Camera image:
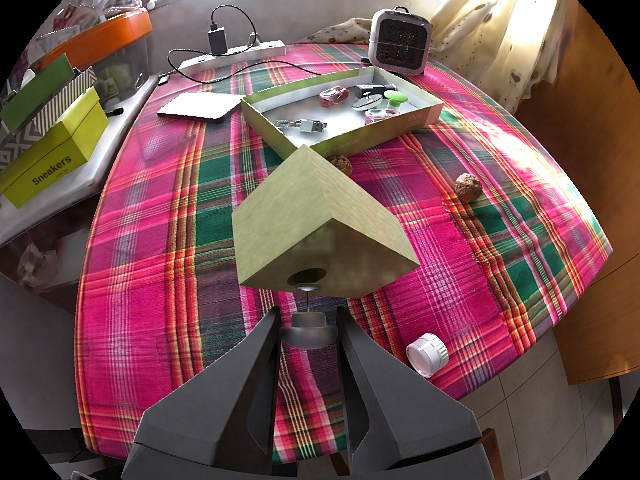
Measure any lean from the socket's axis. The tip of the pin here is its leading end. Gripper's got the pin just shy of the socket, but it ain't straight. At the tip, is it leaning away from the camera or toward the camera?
Toward
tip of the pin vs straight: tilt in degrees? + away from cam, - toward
-12°
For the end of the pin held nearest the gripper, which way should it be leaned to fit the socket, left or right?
right
